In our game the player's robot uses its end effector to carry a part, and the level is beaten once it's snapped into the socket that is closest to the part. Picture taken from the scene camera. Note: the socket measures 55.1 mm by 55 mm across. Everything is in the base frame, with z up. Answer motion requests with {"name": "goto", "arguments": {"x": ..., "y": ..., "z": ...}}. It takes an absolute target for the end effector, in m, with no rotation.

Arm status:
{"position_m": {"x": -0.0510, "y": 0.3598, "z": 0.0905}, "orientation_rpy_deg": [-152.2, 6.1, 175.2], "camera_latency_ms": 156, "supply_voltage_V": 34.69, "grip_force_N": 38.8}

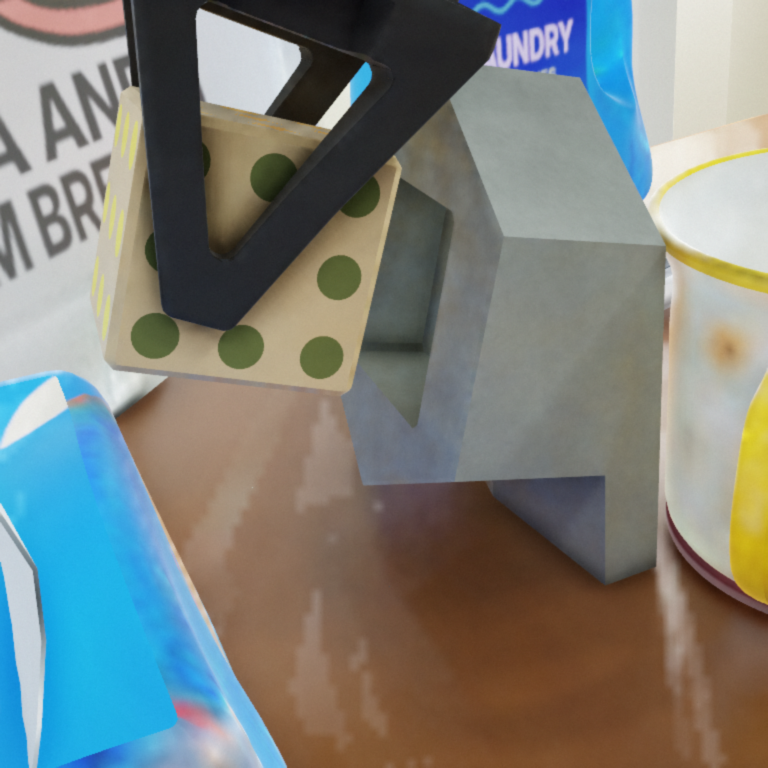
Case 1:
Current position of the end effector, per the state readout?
{"x": -0.0510, "y": 0.3598, "z": 0.0905}
